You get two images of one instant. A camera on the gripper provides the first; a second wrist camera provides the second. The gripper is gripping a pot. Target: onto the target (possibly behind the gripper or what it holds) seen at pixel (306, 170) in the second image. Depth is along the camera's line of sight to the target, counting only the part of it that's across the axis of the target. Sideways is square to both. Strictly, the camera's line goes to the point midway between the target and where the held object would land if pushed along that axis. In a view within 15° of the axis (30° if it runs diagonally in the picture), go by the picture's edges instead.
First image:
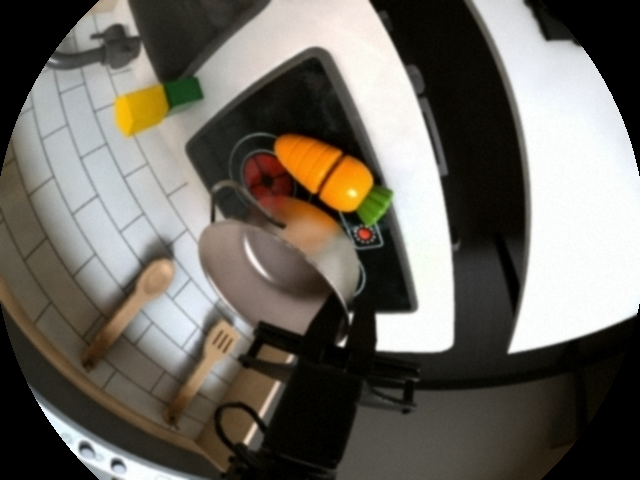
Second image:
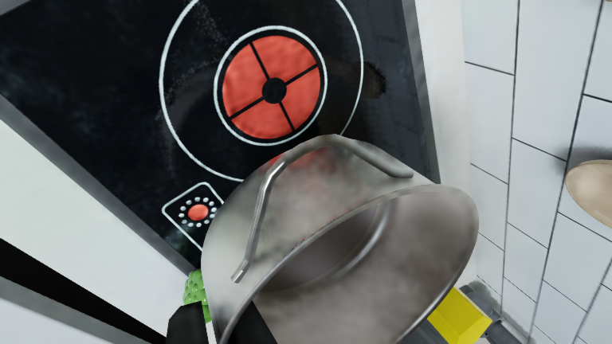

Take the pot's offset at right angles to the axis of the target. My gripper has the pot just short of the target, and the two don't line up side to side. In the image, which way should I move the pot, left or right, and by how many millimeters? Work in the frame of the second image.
Right, 20.4 mm

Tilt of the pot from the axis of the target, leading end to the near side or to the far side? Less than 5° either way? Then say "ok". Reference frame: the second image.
ok
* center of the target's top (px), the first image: (297, 228)
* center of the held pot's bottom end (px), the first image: (297, 254)
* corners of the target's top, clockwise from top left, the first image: (187, 149), (316, 53), (412, 310), (292, 308)
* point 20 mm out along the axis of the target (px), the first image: (288, 240)
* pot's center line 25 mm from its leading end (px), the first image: (282, 273)
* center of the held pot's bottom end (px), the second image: (306, 227)
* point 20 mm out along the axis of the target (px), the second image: (321, 187)
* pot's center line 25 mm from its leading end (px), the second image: (330, 262)
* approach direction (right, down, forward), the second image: [-0.44, -0.48, 0.76]
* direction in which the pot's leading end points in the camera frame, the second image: [-0.46, -0.52, 0.72]
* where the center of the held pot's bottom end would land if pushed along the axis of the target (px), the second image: (276, 187)
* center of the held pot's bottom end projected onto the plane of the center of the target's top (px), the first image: (315, 226)

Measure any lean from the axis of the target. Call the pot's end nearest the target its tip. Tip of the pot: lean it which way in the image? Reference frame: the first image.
Left

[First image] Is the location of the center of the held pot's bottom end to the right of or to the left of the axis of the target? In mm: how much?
right, 13.0 mm

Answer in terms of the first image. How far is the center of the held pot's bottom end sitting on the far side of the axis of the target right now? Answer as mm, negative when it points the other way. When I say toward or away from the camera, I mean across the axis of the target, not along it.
-16.3

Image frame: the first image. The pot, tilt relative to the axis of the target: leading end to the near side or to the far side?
far side

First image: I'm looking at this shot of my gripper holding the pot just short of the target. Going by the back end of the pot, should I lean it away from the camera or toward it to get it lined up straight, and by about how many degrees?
Away from the camera, 2°
